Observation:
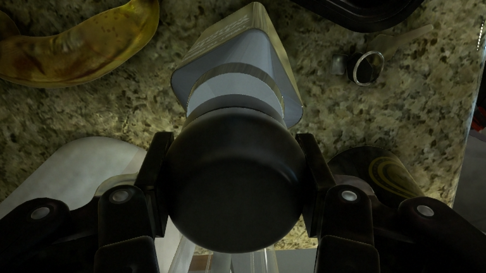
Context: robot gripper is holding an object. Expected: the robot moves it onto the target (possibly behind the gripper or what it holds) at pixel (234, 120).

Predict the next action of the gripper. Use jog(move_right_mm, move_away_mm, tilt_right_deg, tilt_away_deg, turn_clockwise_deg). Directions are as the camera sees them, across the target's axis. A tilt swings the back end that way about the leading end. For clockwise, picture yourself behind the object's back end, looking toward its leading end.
jog(-1.4, -10.2, -4, 0, 0)
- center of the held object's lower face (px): (234, 144)
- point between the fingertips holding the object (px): (234, 148)
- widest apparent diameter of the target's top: 99 px
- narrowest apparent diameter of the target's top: 89 px
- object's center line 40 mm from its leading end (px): (236, 205)
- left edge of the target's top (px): (184, 113)
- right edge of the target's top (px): (283, 126)
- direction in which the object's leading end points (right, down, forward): [-0.04, -0.48, 0.88]
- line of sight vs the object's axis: 30°
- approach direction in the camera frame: [0.04, -0.47, 0.88]
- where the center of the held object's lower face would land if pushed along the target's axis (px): (234, 141)
